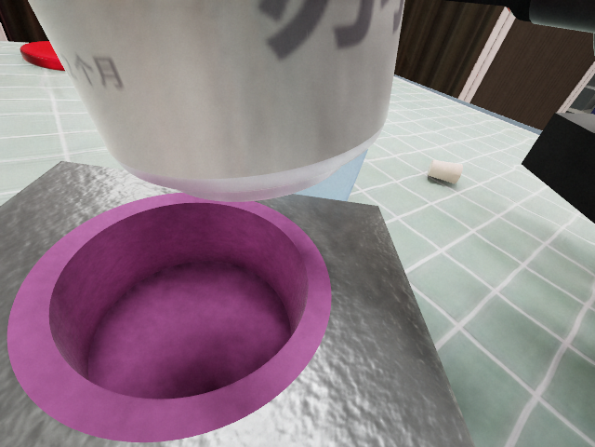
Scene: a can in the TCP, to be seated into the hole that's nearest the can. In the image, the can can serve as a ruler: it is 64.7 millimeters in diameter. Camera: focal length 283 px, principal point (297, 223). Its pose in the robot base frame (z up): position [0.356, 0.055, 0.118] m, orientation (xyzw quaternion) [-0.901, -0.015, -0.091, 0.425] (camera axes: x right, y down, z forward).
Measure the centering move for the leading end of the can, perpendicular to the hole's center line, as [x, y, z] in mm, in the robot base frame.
[-14.1, -15.6, 0.0]

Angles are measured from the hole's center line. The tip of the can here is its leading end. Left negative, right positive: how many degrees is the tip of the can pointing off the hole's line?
13°

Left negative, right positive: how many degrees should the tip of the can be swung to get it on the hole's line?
-13°

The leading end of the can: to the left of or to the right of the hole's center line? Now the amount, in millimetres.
Right, 16.0 mm

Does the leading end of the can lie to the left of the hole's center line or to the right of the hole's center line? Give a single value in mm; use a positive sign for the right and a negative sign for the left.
16.0

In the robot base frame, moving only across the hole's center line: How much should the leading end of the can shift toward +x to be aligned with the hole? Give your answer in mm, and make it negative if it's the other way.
-14.1

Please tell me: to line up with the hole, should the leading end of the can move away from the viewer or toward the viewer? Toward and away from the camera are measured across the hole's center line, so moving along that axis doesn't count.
Toward

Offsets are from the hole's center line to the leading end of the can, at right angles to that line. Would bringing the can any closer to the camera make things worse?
No
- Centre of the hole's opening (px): (195, 270)
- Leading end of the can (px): (257, 148)
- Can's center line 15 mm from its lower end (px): (247, 89)
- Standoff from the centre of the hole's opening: 33.6 mm
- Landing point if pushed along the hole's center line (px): (248, 239)
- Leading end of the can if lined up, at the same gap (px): (188, 170)
